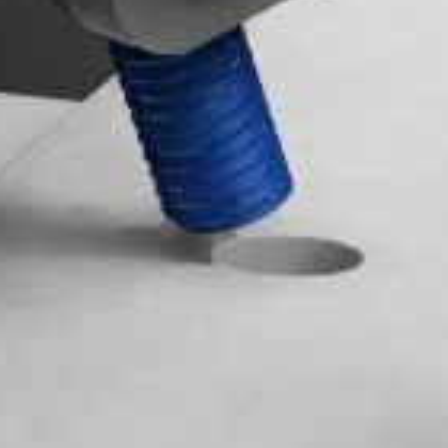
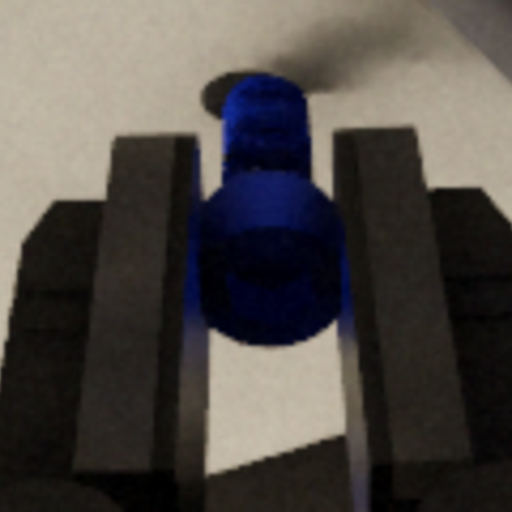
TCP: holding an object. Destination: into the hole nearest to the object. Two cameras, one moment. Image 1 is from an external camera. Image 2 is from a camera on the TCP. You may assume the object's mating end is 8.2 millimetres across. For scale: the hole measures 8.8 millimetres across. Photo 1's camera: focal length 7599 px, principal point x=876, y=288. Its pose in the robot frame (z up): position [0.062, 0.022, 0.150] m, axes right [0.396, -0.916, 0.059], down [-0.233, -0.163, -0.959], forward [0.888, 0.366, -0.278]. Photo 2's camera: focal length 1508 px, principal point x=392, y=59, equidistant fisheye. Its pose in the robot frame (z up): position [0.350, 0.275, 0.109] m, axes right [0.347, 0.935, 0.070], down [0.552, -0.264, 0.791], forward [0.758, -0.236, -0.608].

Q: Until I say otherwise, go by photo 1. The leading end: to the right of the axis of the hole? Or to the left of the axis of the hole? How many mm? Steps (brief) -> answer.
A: Leading end at x=228, y=198, hole at x=288, y=253
Gap along the axis ≈ 3.6 mm
Pushed straight in, it lands at x=226, y=254
Its miss has a component of 61.5 px to the left
Scale that way ≈ 16.46 px/mm
Offset = 61.5 / 16.46 = 3.7 mm
Answer: Left, 3.7 mm
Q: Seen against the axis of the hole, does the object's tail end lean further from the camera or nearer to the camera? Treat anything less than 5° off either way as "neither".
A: Nearer
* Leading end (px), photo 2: x=266, y=108
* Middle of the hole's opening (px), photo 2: x=247, y=99
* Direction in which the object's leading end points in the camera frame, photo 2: [-0.08, -0.49, 0.87]
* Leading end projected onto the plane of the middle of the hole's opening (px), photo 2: x=265, y=78
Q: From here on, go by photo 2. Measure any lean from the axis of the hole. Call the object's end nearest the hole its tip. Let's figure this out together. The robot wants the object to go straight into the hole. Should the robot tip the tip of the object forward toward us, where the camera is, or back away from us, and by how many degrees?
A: Forward toward us, 23 degrees.
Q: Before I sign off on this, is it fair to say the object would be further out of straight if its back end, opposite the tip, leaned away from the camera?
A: No
